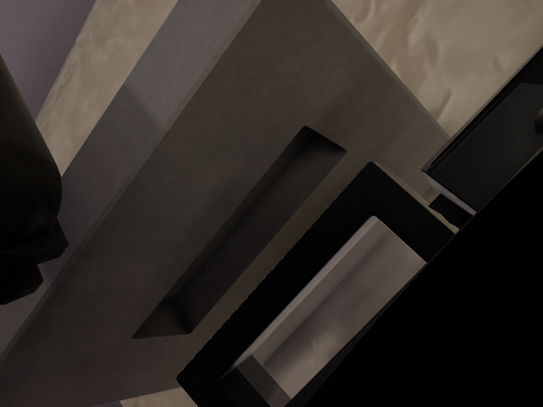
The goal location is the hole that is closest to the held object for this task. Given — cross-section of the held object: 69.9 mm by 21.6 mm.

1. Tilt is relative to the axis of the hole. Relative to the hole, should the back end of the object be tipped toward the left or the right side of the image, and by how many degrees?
Toward the left side, 7 degrees
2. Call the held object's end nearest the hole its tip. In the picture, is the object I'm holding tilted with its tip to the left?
Yes
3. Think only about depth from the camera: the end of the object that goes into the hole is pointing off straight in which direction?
Toward the camera
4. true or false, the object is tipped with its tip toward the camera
true
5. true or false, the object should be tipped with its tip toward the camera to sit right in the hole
false
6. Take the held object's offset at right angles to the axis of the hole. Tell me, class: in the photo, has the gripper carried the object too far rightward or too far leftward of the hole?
It has carried it too far rightward.
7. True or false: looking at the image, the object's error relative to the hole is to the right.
True
